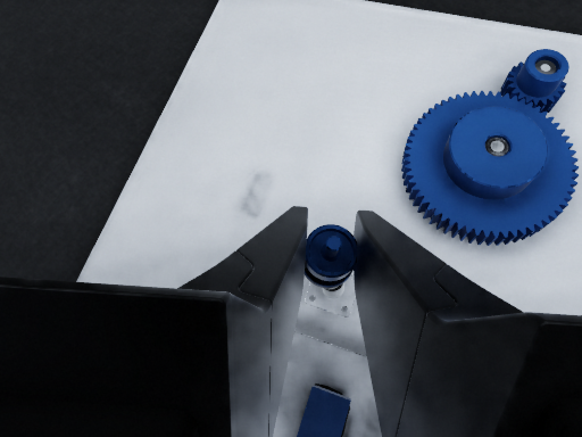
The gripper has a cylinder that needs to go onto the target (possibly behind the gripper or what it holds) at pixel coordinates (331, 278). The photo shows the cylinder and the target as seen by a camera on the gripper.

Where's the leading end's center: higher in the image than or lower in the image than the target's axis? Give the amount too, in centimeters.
lower, 0.19 cm
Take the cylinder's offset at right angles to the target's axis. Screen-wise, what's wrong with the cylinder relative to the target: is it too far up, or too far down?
It's too far down on the screen.
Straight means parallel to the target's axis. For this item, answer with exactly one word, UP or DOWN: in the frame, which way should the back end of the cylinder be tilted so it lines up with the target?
UP
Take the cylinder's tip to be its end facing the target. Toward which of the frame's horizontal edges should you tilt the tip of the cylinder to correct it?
Toward the bottom edge
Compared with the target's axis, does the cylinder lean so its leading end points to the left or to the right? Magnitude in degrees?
left, 6°
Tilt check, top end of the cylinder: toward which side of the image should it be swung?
Left
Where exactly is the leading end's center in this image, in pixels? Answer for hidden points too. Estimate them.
(327, 262)
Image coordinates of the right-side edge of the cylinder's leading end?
(353, 262)
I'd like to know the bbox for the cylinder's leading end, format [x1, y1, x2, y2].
[301, 236, 353, 288]
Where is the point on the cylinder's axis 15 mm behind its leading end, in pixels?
(331, 250)
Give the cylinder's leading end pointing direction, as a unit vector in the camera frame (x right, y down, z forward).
[0.01, 0.29, 0.96]
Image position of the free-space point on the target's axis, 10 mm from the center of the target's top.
(330, 272)
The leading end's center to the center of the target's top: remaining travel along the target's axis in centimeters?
Hard to tell when looking along the axis: about 1.70 to 3.20 cm. A look from the side would settle it.
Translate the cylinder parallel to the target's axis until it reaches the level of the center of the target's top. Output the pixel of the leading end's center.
(331, 284)
